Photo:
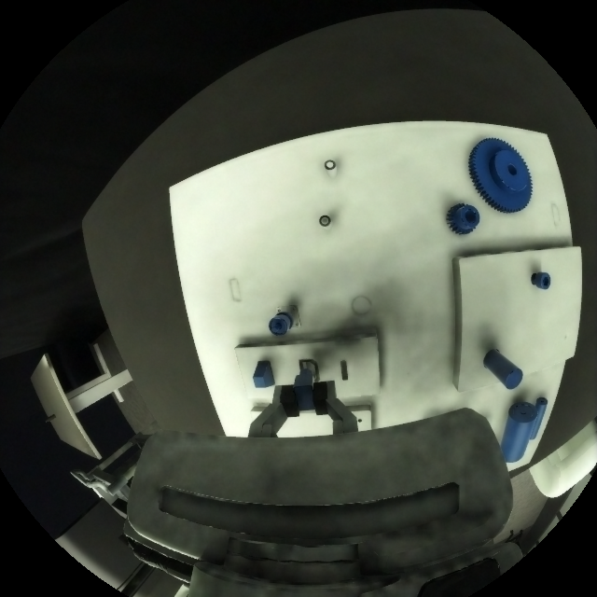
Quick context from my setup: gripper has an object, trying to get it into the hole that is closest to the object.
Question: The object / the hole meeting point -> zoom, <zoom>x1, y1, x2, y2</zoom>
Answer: <zoom>260, 350, 360, 450</zoom>
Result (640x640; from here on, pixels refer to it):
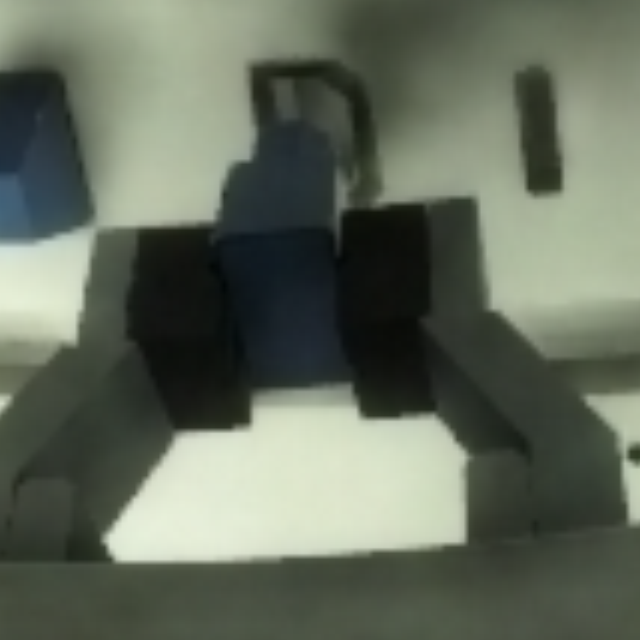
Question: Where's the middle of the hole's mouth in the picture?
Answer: [317, 142]
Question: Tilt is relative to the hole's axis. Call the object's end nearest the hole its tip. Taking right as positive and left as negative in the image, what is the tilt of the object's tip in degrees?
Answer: -9°
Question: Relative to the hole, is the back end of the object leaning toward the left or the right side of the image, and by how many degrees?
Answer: Toward the right side, 9 degrees
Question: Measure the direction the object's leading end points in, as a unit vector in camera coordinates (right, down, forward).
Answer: [0.10, -0.24, 0.97]
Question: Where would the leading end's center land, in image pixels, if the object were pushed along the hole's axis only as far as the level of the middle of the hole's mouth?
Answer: [322, 142]
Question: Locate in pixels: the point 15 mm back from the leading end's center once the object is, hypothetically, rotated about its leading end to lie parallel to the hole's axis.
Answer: [277, 249]
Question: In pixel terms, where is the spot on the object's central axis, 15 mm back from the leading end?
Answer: [296, 257]
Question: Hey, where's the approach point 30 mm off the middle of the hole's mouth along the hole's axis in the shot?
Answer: [263, 270]
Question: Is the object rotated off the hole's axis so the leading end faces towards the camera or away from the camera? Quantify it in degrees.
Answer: 1° towards
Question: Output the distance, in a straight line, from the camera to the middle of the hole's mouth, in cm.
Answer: 19.0 cm
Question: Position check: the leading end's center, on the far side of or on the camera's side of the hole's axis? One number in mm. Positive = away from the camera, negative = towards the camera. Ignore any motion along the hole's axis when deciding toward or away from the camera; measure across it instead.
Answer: -0.3
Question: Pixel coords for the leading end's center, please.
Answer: [305, 183]
